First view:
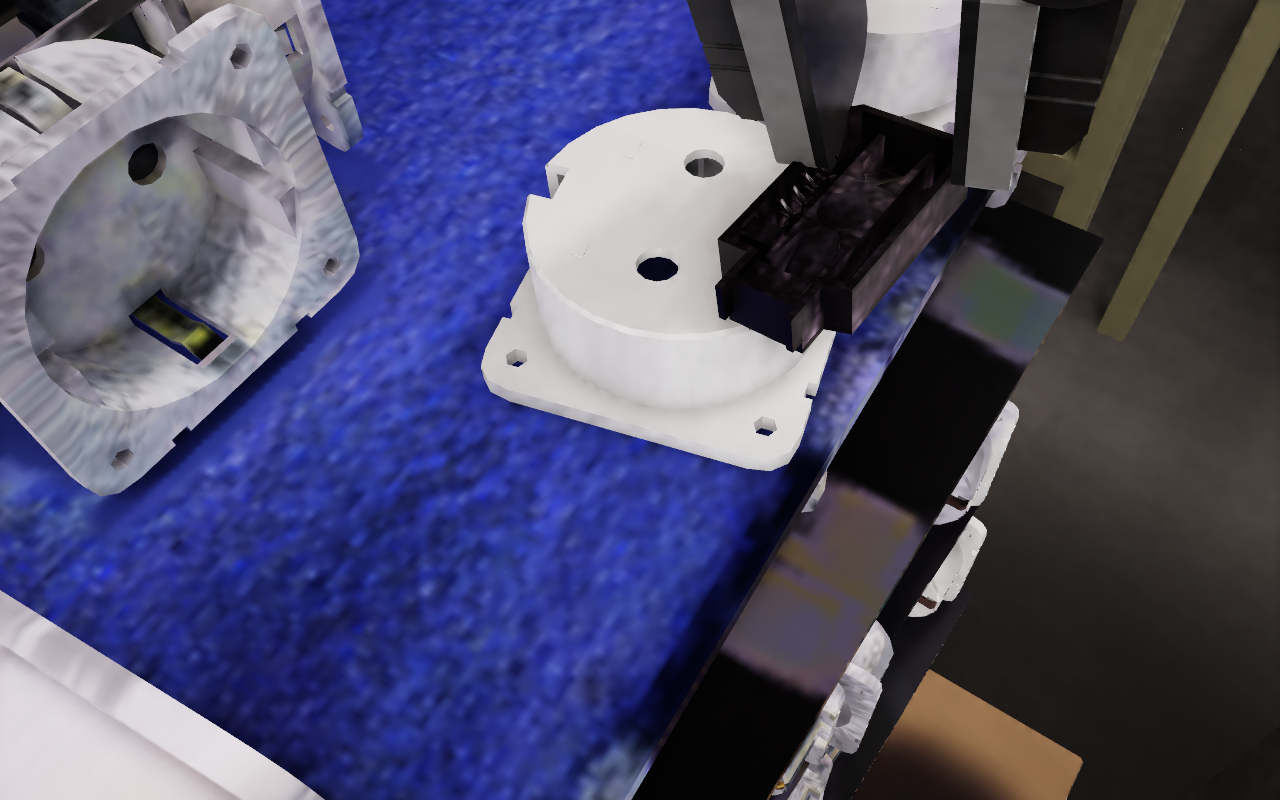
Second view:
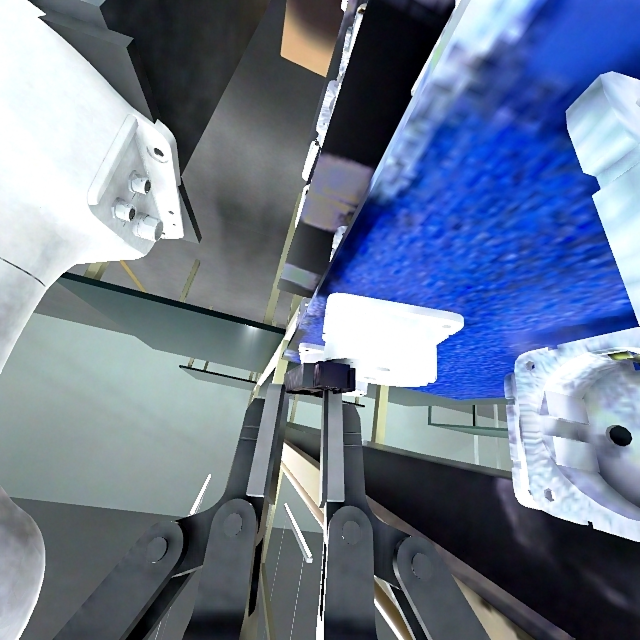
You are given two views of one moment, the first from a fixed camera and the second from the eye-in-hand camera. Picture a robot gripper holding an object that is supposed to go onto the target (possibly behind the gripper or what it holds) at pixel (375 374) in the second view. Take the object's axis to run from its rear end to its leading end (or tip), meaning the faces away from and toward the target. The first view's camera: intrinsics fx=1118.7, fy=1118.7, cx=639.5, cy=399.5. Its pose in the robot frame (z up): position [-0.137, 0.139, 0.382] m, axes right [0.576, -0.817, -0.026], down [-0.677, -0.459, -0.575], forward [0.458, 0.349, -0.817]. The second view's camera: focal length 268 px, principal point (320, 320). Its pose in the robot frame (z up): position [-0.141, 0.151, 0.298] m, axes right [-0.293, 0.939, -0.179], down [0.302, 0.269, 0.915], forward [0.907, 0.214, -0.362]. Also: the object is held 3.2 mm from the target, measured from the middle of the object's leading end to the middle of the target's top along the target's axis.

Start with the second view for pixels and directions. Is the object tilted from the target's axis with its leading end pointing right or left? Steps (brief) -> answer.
Leading end at (317, 370)
10 mm back along its center line: (316, 399)
If it were straight, that would be at (312, 399)
The difference has a component of 3.6 px right
At about 2.87 px/mm, that's 3.6 / 2.87 = 1.3 mm
Its rear end leans asin(1.3 / 10) = 7° that way, so its leading end points left
Final answer: left
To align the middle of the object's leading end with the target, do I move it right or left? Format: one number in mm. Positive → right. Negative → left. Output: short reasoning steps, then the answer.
Leading end at (317, 370), target at (375, 374)
Gap along the axis ≈ 3.2 mm
Pushed straight on, it lands at (319, 362)
Its miss has a component of 57.3 px left
Scale that way ≈ 2.74 px/mm
Offset = 57.3 / 2.74 = 20.9 mm
Final answer: 20.9
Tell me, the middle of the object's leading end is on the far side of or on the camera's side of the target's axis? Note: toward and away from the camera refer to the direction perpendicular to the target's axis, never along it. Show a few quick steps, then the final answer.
The second view: leading end at (317, 370), target at (375, 374)
The first view: leading end at (840, 246), target at (681, 212)
Let g be the gap along the axis, d the offset away from the second view's camera, and s the offset to the right in the second view
s ≈ -20.9 mm
In the second view it looks 1.7 mm out along the axis: 0.98 g + 0.2 d + 0.02 s = 1.7
In the first view it looks -4.2 mm out along the axis: 0.7 g + 0.69 d + 0.15 s = -4.2
Solving: g = 3.1 mm, d = -4.7 mm
Final answer: camera's side
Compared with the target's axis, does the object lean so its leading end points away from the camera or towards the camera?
towards
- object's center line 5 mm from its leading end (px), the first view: (840, 216)
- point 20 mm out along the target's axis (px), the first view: (682, 88)
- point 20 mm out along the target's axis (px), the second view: (369, 431)
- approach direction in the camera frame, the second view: [0.18, -0.91, 0.36]
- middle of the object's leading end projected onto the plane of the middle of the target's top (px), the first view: (837, 264)
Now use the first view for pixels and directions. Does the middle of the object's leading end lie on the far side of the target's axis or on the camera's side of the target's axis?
camera's side
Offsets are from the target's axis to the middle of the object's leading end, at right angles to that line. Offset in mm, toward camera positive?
7.1 mm
